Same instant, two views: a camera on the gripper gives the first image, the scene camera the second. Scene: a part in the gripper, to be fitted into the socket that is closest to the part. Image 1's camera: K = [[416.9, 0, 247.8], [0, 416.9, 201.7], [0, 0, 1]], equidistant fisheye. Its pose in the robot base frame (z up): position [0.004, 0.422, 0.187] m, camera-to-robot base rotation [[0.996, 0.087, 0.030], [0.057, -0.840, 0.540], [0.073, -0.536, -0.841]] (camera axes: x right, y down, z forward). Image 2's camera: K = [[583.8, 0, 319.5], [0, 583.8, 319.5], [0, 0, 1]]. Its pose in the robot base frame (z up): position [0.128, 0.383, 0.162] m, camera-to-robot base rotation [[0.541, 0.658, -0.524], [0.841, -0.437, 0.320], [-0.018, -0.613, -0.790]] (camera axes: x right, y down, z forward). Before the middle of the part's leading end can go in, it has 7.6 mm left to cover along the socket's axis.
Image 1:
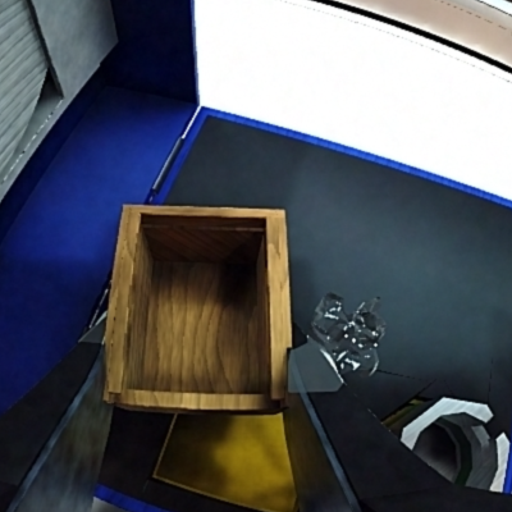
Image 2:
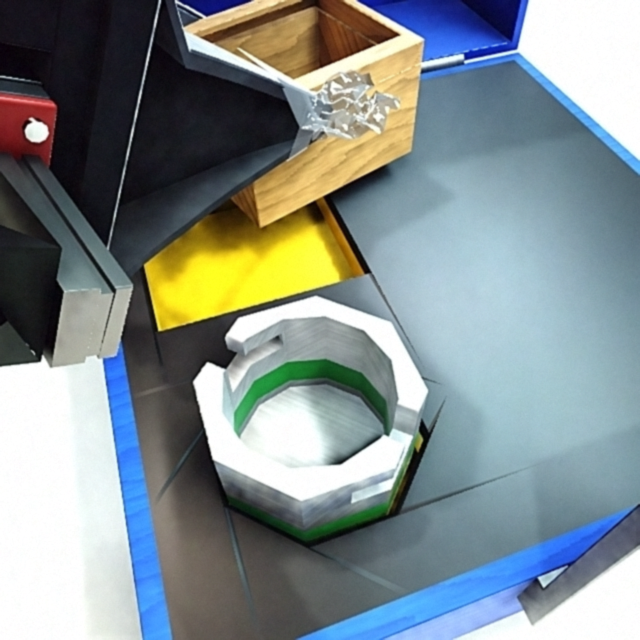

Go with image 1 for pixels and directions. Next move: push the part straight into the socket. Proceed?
No. Turn the part 17 deg clockwise, as seen from its back end. Shift the part 15.8 mm right and 29.1 mm down in the image. Then push it straight in.
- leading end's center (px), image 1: (202, 332)
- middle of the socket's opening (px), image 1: (249, 423)
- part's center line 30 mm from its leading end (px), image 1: (199, 303)
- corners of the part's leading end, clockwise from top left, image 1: (140, 254), (270, 258), (275, 415), (126, 410)
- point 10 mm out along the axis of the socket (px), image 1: (252, 421)
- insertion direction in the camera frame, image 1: [-0.07, 0.54, 0.84]
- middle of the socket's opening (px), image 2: (241, 237)
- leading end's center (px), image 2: (293, 149)
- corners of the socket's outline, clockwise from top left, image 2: (126, 206), (310, 163), (370, 272), (154, 332)
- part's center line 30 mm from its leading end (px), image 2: (286, 52)
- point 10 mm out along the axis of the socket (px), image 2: (237, 210)
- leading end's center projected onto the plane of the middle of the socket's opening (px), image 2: (295, 169)
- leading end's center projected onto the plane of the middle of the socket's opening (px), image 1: (203, 337)
